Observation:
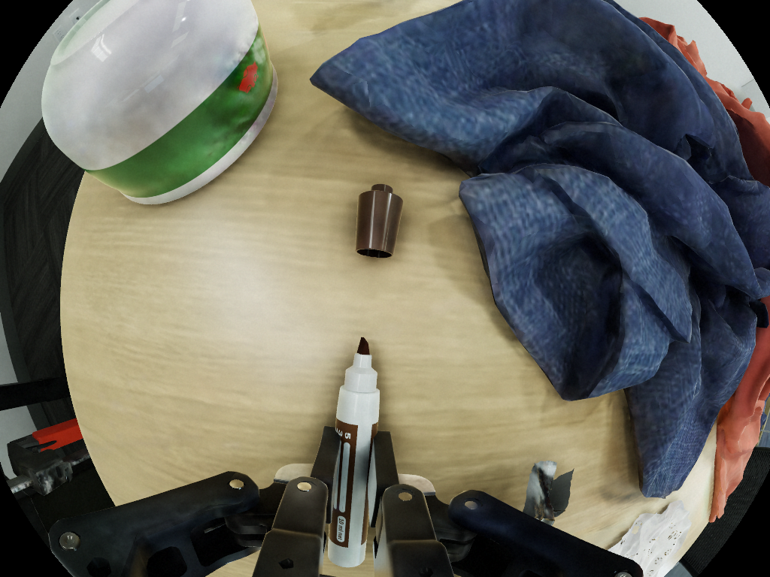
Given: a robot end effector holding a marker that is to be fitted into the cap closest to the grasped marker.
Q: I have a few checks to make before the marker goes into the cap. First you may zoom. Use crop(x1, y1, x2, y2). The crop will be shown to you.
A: crop(290, 210, 510, 430)
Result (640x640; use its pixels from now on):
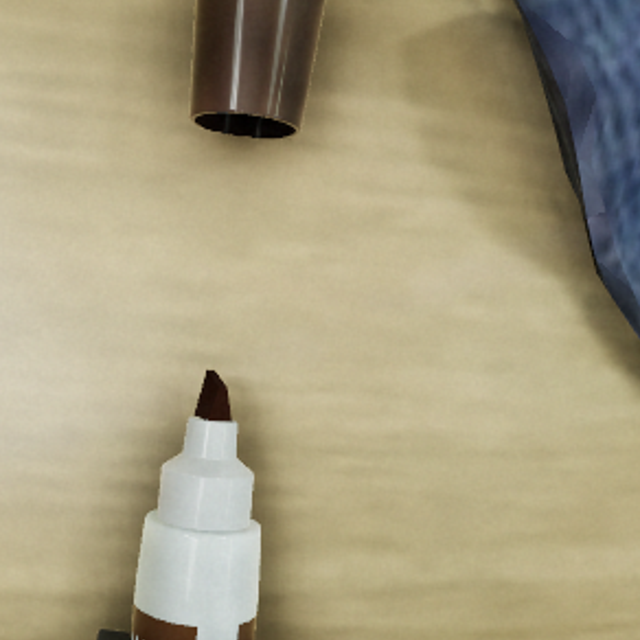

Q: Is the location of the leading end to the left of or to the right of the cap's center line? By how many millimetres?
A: Left, 0.2 mm

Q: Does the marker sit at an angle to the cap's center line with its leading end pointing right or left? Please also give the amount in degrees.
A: 0°

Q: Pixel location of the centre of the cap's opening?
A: (245, 125)

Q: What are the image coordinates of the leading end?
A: (216, 370)

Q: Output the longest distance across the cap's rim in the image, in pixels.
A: 102 px

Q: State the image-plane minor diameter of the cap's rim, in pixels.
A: 23 px

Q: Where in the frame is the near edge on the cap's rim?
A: (246, 114)

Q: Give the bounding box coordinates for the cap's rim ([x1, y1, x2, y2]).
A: [194, 112, 295, 137]

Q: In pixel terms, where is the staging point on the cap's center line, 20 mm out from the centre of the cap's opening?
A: (228, 272)

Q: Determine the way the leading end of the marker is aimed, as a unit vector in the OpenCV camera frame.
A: [0.10, -0.99, 0.12]

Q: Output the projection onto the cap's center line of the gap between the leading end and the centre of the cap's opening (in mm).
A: 33.3 mm

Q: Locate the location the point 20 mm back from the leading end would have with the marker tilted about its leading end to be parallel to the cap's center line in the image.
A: (201, 514)

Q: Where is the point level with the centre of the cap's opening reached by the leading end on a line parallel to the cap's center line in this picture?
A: (243, 128)
